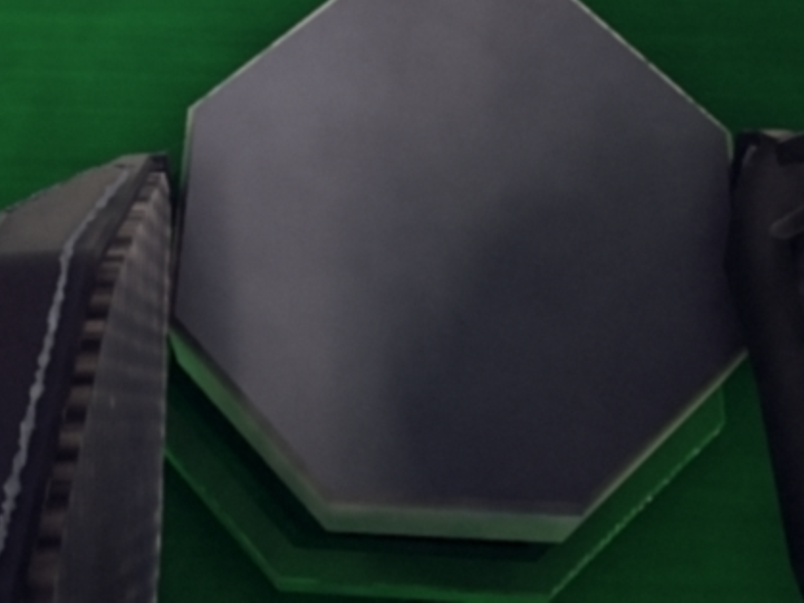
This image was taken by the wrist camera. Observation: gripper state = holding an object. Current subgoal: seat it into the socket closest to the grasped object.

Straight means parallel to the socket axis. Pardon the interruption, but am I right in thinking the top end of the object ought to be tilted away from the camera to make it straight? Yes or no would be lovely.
Yes

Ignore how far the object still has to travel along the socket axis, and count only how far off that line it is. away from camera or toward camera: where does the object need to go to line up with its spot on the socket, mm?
away from camera, 2.3 mm

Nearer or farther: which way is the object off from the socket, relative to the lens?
Nearer

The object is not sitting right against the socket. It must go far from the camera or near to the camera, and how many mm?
Far from the camera, by 2.3 mm.

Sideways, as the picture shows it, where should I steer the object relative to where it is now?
Further left
